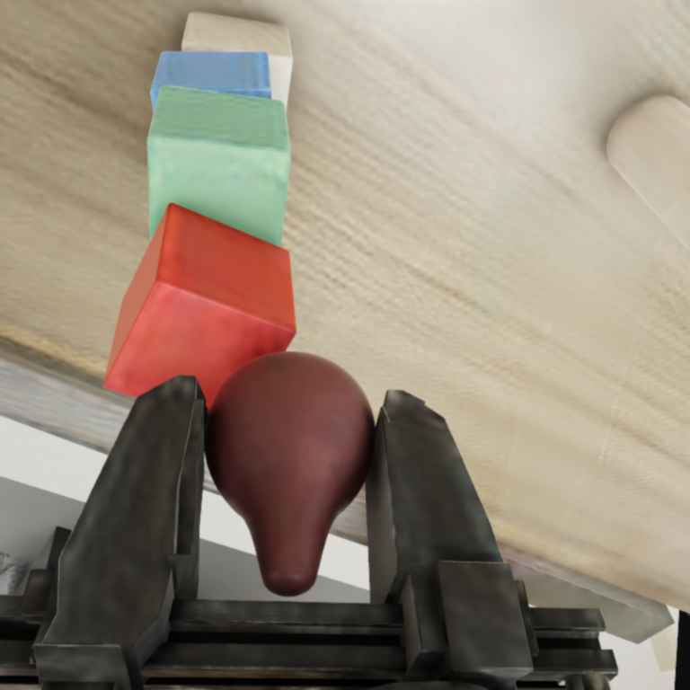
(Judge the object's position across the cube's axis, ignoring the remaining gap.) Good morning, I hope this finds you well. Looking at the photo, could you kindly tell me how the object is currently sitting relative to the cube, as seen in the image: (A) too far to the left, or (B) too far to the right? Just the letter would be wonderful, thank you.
B
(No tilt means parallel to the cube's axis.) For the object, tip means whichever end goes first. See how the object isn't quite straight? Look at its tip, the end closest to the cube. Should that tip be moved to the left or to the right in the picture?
Left
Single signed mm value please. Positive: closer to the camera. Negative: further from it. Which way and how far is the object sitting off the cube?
-6.3
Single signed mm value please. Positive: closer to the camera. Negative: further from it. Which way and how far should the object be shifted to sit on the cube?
6.3
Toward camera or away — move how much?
6.3 mm toward the camera.
